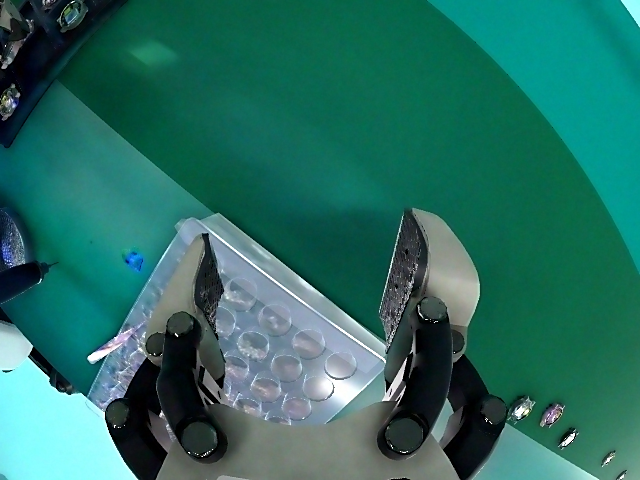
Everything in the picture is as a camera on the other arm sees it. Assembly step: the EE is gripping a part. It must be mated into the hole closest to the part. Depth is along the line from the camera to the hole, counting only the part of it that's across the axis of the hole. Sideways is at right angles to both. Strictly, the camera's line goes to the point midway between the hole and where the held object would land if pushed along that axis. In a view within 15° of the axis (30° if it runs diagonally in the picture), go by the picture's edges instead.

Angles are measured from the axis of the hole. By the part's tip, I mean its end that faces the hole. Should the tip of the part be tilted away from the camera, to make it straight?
Yes
